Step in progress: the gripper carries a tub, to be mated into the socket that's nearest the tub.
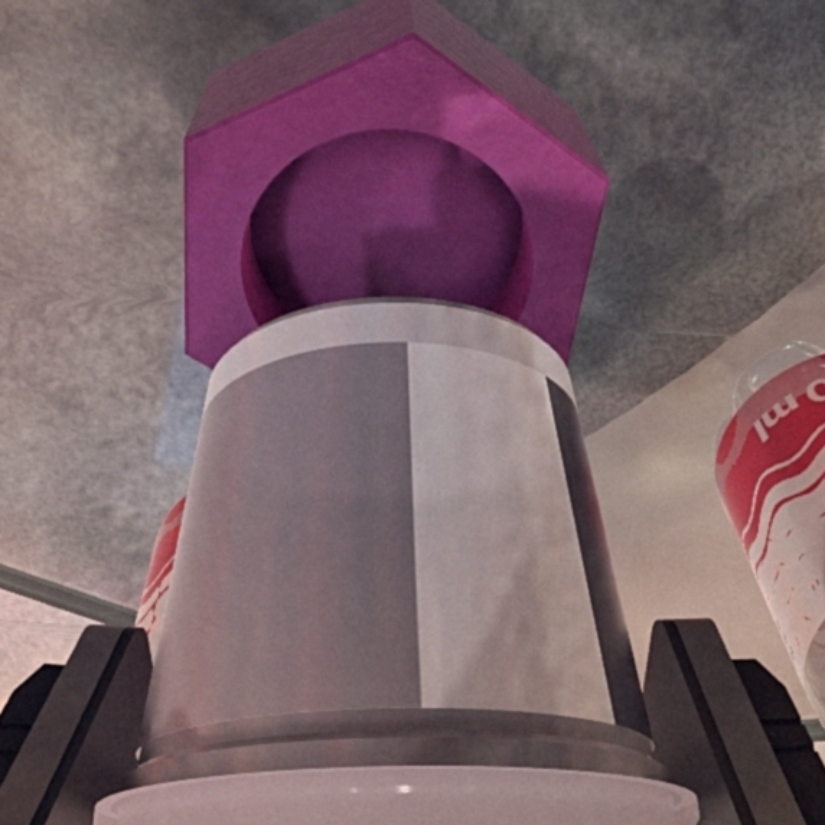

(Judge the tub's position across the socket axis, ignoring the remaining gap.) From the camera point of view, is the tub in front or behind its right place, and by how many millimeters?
In front, 16 mm
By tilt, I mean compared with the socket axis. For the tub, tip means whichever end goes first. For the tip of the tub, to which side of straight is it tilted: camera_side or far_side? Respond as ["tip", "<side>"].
["tip", "camera_side"]
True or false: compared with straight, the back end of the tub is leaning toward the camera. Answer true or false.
false
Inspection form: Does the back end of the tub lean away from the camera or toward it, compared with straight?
The back end leans 29.1° away from the camera.
